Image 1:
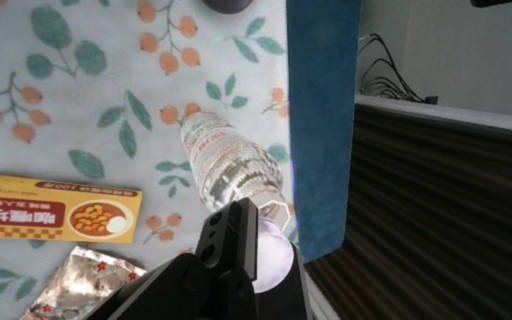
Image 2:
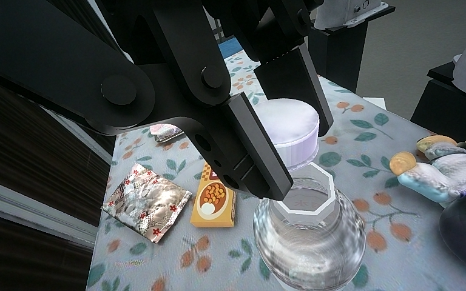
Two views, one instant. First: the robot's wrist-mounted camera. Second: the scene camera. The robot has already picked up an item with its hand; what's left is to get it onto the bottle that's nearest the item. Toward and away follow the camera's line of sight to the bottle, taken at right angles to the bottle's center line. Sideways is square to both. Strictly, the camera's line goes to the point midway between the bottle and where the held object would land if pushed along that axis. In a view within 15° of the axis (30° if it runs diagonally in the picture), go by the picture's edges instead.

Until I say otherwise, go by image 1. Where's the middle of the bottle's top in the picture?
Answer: [270, 220]
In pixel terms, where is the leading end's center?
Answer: [253, 245]
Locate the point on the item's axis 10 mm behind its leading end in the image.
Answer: [259, 259]
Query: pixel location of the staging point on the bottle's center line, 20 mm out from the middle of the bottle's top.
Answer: [287, 245]
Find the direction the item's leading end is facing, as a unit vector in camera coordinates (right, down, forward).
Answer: [-0.31, -0.26, 0.92]
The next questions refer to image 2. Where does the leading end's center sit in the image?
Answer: [277, 144]
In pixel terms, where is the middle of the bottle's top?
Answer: [301, 185]
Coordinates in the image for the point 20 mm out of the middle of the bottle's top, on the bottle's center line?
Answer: [298, 155]
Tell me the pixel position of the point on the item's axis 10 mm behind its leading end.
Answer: [276, 126]
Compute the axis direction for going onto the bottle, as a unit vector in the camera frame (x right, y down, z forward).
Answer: [0.29, 0.66, 0.69]
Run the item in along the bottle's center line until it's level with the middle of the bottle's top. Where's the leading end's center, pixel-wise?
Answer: [281, 162]
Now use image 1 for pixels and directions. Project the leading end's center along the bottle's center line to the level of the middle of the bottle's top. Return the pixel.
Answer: [245, 230]
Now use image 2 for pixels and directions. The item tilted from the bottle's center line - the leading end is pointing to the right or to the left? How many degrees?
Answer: 4.1 degrees left
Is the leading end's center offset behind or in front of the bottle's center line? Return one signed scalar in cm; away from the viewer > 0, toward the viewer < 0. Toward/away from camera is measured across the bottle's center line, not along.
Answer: 1.30
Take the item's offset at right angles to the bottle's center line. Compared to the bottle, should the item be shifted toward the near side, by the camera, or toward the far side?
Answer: Toward the near side, 13.0 mm.
